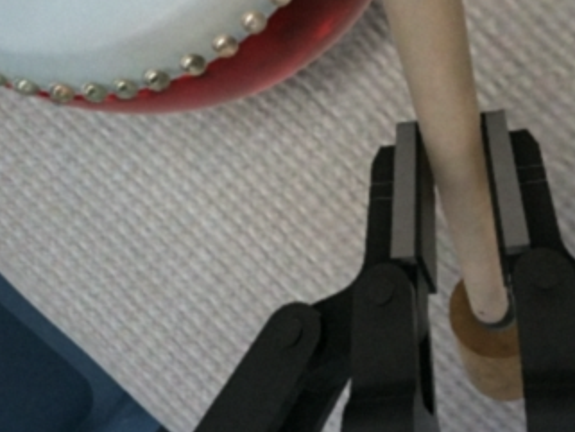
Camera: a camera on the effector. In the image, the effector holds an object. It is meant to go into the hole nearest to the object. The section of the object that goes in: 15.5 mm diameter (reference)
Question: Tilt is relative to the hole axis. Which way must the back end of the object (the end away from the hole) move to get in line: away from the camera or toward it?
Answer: Away from the camera

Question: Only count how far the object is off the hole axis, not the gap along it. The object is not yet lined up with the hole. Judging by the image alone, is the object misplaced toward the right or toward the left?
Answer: Toward the left

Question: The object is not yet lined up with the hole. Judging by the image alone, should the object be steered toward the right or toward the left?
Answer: Toward the right

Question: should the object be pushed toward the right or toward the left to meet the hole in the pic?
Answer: toward the right
